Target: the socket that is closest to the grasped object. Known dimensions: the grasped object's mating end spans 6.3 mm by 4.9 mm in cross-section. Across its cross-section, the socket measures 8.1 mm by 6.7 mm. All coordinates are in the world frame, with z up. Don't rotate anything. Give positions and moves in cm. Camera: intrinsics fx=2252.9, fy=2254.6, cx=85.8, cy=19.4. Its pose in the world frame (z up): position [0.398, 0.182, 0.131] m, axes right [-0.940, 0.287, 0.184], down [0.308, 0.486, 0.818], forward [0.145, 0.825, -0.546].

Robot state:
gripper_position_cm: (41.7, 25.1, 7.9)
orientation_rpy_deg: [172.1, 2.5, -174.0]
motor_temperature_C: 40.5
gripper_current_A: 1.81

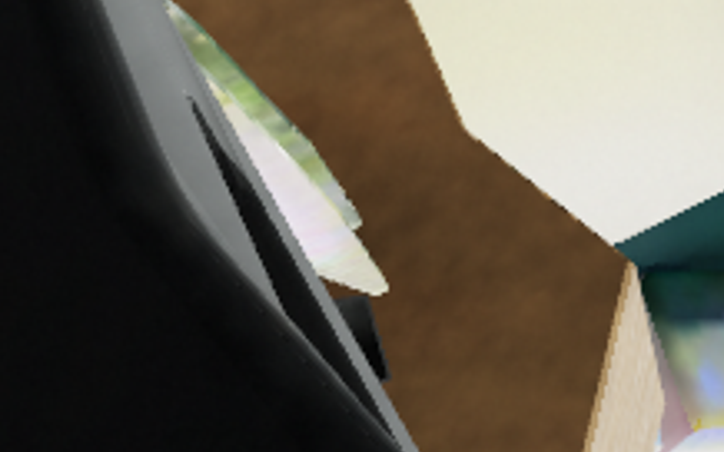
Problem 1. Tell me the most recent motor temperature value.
40.5 C
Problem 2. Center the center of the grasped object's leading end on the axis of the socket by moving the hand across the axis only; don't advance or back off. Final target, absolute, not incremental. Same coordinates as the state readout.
(42.2, 25.1, 8.2)
